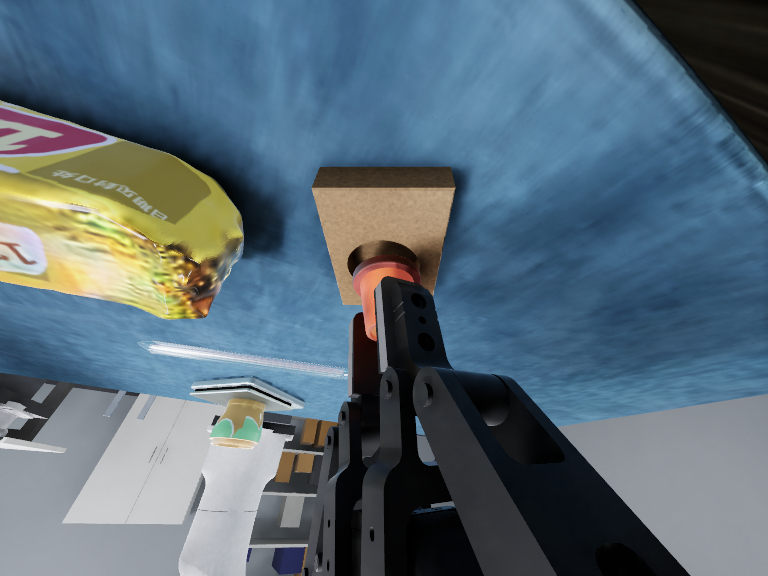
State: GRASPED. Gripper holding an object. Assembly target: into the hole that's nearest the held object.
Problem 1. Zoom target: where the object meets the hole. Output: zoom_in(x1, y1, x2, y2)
zoom_in(300, 160, 450, 310)
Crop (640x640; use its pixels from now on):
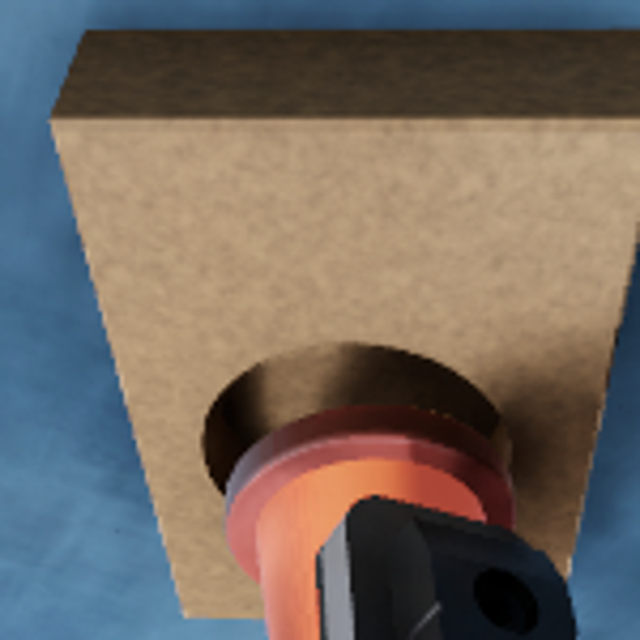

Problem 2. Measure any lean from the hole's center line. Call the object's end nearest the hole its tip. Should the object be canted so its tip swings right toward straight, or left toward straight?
Right

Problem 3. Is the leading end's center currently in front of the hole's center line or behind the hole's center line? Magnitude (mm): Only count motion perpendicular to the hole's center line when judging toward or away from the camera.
behind, 3.2 mm

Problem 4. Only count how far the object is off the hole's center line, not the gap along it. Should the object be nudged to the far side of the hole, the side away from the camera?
No

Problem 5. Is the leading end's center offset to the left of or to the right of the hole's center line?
right

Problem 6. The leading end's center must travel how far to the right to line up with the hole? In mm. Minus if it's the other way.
-1.9

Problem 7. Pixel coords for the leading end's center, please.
(368, 501)

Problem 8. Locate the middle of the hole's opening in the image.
(355, 459)

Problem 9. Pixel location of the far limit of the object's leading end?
(363, 583)

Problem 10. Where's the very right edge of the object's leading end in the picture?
(510, 500)

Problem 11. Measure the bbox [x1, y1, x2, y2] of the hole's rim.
[202, 342, 510, 553]

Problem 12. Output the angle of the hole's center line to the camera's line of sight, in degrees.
48°

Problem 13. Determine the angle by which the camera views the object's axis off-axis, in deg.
51°

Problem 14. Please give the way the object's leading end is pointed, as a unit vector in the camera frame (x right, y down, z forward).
[-0.04, -0.80, 0.60]

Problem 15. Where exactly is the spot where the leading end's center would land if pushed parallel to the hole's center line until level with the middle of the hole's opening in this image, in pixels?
(370, 478)
